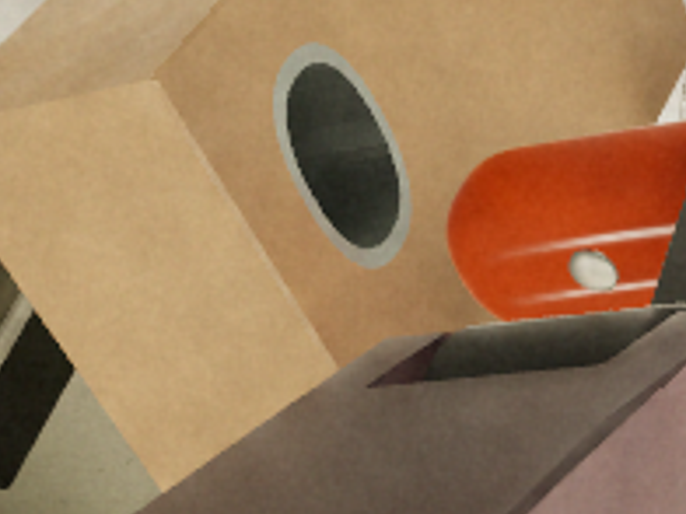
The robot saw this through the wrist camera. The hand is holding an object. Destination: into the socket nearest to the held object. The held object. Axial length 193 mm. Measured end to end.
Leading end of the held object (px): (463, 251)
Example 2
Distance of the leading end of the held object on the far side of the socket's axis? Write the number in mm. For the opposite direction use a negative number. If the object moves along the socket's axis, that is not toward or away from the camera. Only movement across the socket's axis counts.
+4
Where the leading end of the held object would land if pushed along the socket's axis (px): (386, 261)
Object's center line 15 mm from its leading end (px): (600, 231)
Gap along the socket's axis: 9 mm
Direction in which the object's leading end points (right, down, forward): [-0.82, 0.20, 0.53]
